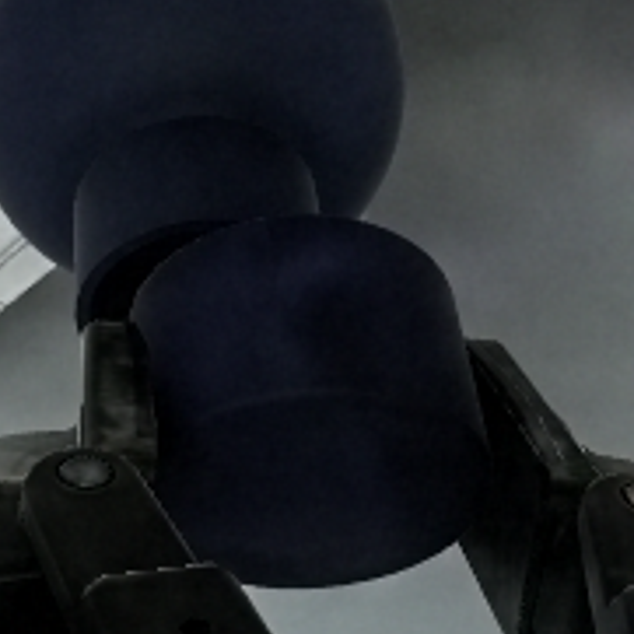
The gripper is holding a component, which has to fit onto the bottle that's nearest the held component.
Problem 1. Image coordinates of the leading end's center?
[288, 323]
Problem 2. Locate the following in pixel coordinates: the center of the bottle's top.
[205, 313]
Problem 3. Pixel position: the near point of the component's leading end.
[277, 210]
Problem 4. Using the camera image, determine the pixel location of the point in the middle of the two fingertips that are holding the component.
[283, 390]
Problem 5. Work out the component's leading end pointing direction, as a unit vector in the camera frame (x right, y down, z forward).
[0.02, -0.72, 0.69]
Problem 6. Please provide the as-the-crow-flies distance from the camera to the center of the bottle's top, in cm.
18.3 cm
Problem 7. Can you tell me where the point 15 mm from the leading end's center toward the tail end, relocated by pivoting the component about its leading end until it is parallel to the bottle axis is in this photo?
[303, 414]
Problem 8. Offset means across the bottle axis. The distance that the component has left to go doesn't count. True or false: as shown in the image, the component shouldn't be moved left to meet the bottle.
False
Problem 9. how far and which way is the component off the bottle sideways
11.0 mm right
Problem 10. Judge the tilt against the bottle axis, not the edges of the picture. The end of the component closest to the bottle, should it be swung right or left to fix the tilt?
It should be swung left.
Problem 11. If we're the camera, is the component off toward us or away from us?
toward us
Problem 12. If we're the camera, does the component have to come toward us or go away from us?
away from us
